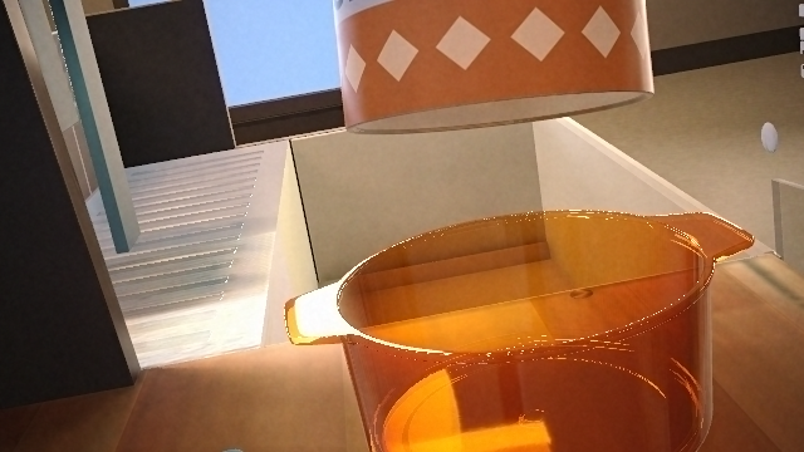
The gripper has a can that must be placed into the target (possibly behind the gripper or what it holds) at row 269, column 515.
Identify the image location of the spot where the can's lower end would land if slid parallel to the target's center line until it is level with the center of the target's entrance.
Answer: [517, 267]

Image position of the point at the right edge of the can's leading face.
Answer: [652, 98]

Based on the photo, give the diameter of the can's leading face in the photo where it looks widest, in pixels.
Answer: 309 px

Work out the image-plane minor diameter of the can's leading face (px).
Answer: 25 px

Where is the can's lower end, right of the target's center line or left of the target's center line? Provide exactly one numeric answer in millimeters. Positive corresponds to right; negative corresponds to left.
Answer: +0.5

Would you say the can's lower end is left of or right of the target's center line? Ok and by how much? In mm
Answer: Right, 0.5 mm

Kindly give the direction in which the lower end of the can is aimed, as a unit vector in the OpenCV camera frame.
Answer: [0.11, 0.99, 0.03]

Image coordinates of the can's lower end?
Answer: [497, 115]

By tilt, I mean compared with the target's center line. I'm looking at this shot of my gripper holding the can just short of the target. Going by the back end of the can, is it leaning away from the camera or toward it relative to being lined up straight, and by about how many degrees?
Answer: Away from the camera, 15.7°

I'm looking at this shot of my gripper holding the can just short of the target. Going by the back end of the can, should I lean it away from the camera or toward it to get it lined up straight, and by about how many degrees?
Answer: Toward the camera, 15.7°

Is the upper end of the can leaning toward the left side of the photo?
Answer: No

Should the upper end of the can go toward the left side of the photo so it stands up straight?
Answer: Yes
